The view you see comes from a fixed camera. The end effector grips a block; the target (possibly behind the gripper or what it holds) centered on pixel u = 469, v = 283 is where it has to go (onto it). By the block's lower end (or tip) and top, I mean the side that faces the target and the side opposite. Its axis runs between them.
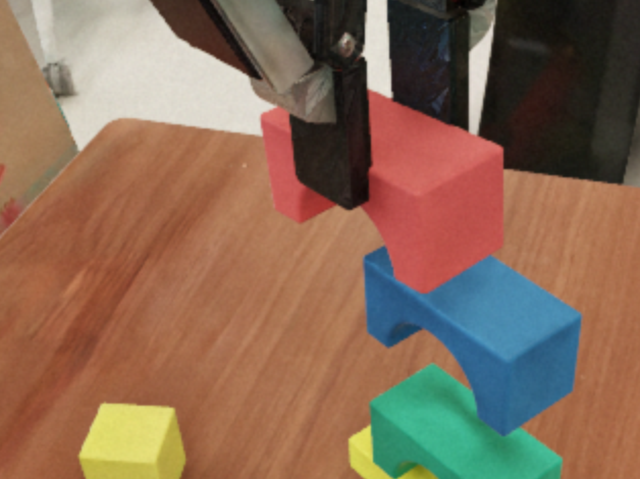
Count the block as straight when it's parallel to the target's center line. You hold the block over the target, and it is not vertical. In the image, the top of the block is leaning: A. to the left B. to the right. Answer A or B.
A
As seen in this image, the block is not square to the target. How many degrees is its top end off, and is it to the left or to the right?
2 degrees, to the left
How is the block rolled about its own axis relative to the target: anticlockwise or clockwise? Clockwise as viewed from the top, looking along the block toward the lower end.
Anticlockwise
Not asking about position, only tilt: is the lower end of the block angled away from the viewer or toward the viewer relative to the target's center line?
Toward
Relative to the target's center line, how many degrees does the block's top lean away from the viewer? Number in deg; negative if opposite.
3
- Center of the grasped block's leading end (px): (385,228)
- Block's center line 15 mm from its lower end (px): (381,179)
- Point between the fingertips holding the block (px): (384,167)
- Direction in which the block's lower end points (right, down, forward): [0.04, 0.76, 0.65]
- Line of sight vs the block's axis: 57 degrees
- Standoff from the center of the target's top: 17.7 mm
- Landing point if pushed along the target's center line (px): (387,280)
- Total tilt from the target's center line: 3 degrees
